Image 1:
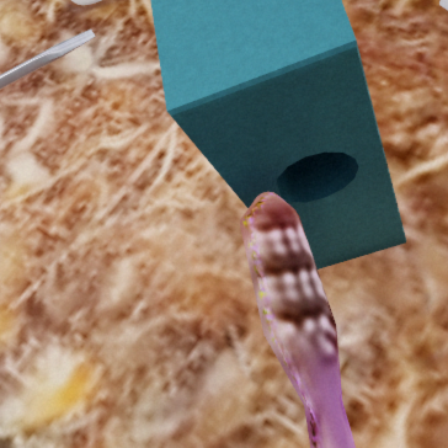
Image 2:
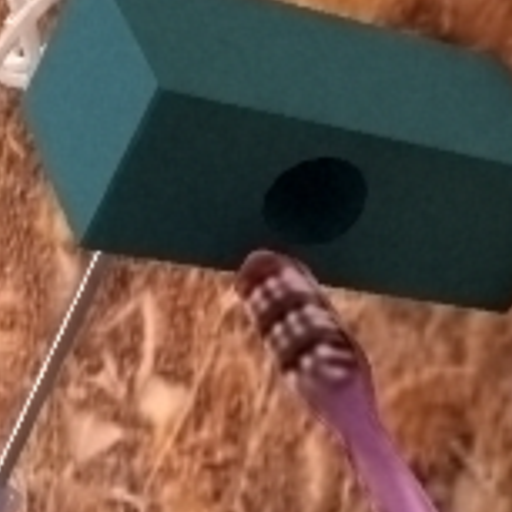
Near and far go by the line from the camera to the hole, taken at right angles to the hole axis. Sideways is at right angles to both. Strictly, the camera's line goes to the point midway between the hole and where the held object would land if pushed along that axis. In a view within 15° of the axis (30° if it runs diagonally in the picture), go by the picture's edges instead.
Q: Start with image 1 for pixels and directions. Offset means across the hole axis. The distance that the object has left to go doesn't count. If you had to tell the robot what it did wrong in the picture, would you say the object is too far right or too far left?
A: I'd say it's too far left.
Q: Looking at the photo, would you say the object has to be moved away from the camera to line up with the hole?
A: Yes
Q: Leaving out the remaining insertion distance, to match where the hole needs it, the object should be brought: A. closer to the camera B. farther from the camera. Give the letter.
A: B
